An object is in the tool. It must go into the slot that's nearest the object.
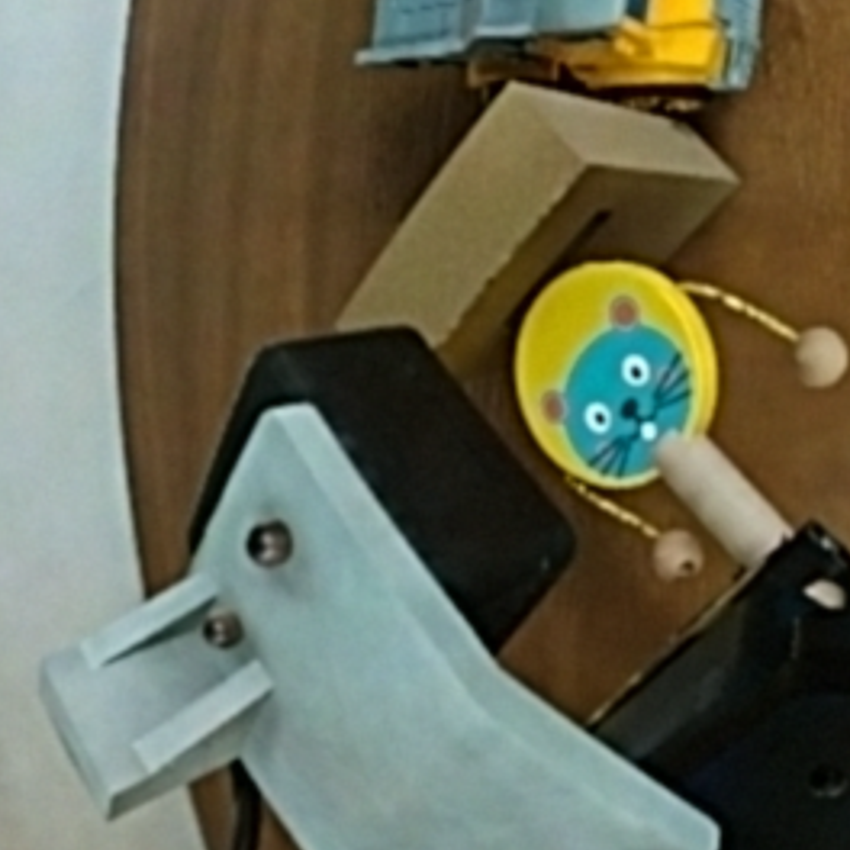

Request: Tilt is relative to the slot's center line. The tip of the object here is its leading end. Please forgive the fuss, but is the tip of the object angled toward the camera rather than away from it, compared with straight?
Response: No
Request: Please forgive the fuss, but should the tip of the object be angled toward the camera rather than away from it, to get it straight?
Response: Yes
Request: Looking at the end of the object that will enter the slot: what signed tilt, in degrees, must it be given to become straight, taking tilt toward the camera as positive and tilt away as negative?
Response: 8°
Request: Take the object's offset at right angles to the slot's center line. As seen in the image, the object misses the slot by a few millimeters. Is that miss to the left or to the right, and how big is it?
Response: To the left, 5.0 mm
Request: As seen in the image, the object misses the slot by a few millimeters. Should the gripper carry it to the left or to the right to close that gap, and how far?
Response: To the right, 5.0 mm
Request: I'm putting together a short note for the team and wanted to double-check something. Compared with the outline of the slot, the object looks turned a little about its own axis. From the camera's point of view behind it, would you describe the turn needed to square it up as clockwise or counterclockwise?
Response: Clockwise
